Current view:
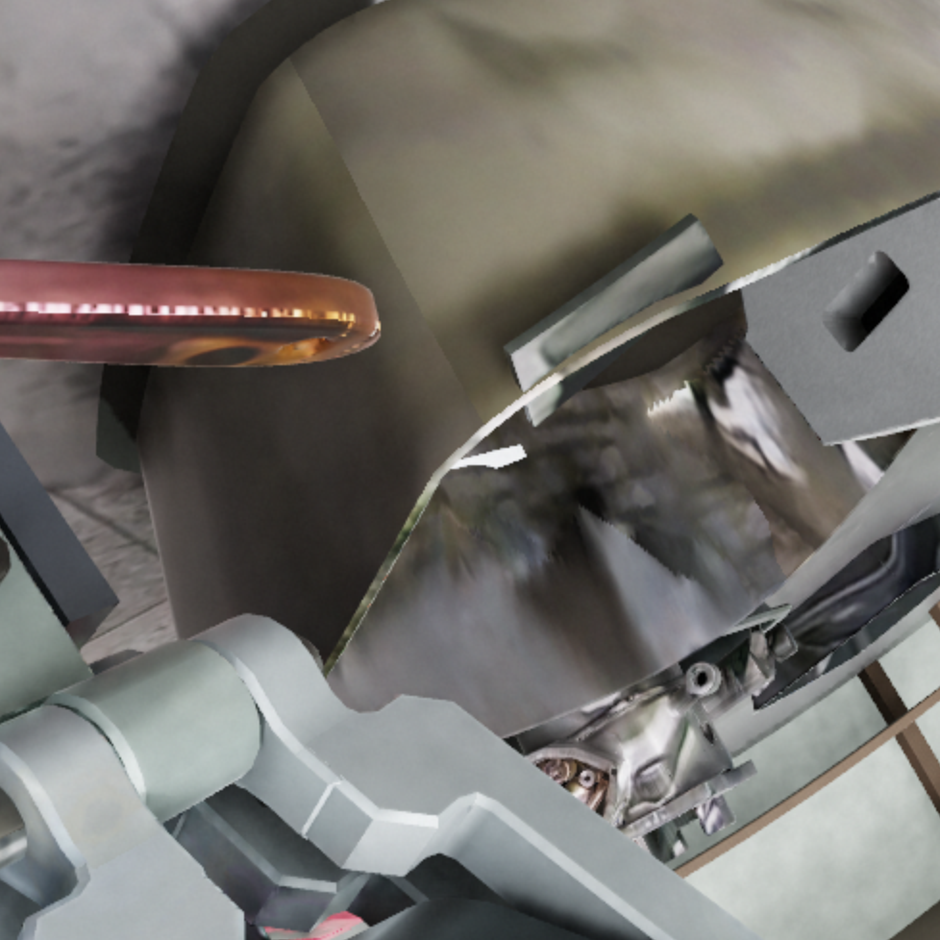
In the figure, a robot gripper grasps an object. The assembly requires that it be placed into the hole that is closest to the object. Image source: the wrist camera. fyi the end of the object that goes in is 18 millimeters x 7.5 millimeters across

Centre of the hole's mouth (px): (864, 301)
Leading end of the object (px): (365, 324)
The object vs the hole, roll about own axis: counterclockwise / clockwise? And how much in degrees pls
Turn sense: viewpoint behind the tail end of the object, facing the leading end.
Clockwise, 22°
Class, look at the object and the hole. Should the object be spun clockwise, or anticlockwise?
anticlockwise
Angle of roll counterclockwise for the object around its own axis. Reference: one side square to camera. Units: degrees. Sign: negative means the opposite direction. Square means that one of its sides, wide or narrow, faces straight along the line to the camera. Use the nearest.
22
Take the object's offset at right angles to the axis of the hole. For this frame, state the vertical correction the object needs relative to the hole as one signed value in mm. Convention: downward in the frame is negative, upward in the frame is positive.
+10.6 mm
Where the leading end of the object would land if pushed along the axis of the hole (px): (816, 343)
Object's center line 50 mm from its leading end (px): (56, 312)
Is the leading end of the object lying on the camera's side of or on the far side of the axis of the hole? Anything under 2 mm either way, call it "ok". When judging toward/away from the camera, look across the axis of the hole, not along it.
Far side
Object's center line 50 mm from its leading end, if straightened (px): (56, 303)
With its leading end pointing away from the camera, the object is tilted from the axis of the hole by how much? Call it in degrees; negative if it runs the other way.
0
